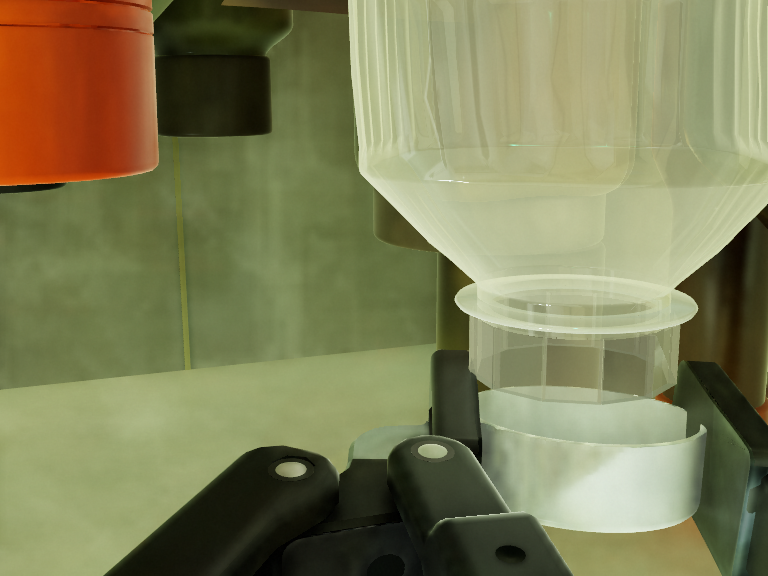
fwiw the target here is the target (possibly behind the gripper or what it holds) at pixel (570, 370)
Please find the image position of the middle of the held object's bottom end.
[581, 411]
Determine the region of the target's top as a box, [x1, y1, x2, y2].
[469, 343, 676, 404]
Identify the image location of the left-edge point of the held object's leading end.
[463, 400]
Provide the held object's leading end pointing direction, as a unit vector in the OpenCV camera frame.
[0.04, -0.99, -0.11]
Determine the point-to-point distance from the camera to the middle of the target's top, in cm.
16.0 cm
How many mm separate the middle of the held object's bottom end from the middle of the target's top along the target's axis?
6.6 mm
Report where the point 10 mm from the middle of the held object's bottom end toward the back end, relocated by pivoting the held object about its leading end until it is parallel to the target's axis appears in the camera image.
[579, 467]
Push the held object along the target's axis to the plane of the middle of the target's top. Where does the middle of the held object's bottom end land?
[583, 374]
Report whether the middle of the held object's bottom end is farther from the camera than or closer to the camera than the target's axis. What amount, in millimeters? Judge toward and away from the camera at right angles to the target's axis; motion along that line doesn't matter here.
Closer, 1.6 mm
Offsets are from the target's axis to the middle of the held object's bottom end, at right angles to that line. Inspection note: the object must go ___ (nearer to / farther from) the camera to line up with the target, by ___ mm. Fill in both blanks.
Farther from, 1.6 mm
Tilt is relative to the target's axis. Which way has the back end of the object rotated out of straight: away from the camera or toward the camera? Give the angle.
Toward the camera, 6°
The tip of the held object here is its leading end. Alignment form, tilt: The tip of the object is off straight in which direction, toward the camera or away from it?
The tip is off straight by 6° away from the camera.
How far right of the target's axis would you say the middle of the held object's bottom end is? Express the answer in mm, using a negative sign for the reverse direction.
2.2
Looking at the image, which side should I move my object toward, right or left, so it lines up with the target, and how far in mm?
Left, 2.2 mm
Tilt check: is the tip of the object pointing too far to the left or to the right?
right
